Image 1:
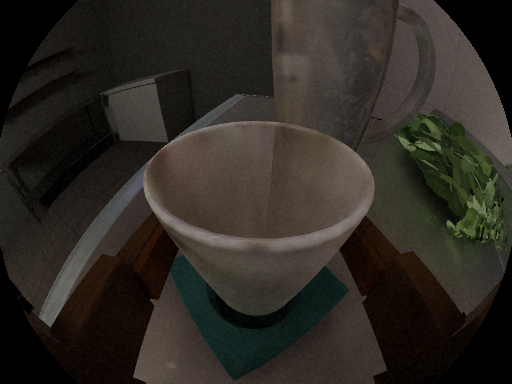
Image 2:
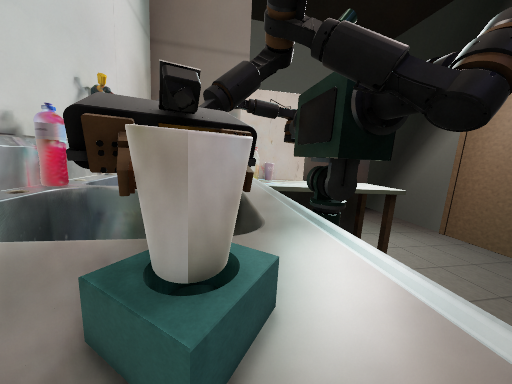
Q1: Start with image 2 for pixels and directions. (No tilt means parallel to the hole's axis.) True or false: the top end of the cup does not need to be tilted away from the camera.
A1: False
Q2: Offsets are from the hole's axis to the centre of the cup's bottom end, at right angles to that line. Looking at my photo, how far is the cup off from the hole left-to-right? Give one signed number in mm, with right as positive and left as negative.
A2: -2 mm
